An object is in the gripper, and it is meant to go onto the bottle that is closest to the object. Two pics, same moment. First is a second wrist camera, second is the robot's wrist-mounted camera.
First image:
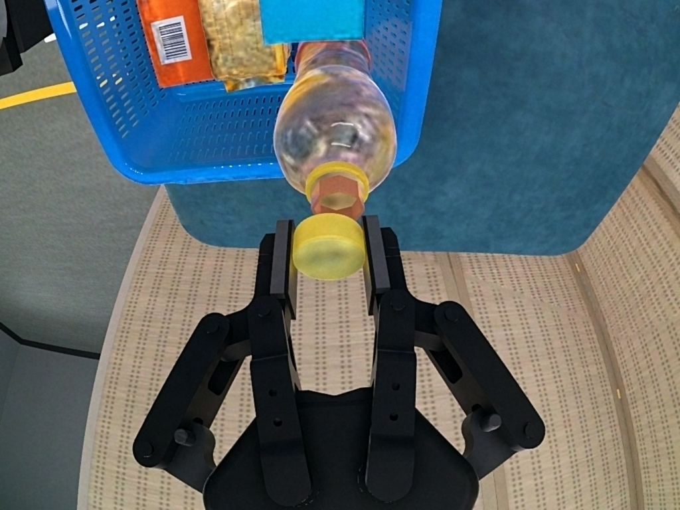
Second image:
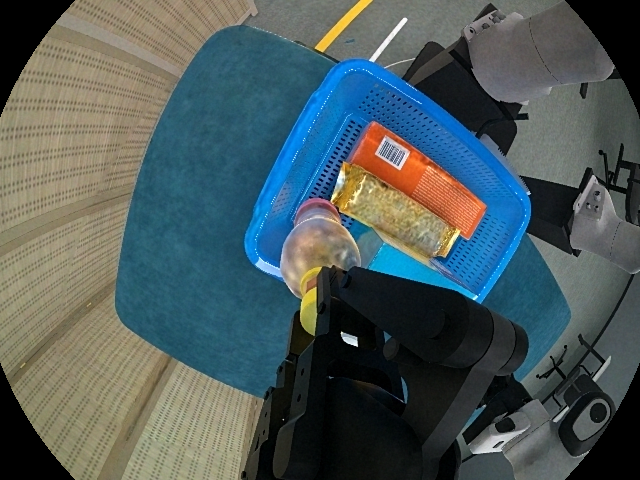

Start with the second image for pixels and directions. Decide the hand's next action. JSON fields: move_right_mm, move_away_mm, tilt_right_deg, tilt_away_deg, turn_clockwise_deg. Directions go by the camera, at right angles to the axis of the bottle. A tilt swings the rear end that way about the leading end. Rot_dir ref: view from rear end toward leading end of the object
{"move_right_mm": -1.6, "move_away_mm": 4.1, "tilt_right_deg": 0, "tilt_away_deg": 0, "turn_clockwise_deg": 0}
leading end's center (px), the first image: [328, 235]
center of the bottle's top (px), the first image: [338, 209]
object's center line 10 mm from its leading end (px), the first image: [328, 254]
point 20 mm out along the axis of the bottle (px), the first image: [339, 244]
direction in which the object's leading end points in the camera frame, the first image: [-0.03, -0.80, 0.60]
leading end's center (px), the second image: [325, 305]
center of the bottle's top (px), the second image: [322, 297]
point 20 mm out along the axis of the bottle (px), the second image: [323, 316]
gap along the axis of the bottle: 14.6 mm
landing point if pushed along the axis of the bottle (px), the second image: [324, 292]
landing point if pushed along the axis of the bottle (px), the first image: [328, 210]
